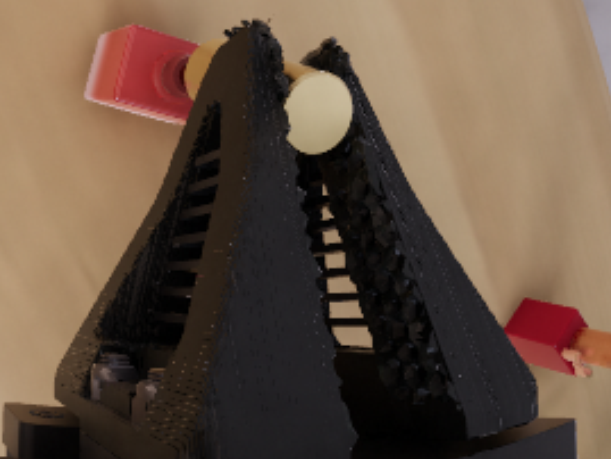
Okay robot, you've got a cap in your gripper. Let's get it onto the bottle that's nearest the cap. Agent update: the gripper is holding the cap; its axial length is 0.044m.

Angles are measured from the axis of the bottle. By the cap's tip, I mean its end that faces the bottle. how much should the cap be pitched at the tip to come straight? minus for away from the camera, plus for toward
+2°
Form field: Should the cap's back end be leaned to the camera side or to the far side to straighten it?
The back end should be leaned 2° to the far side.
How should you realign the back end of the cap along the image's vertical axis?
Tilt it up
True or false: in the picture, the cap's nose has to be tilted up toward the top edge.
False
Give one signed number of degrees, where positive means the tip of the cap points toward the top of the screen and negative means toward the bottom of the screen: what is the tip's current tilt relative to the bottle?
11
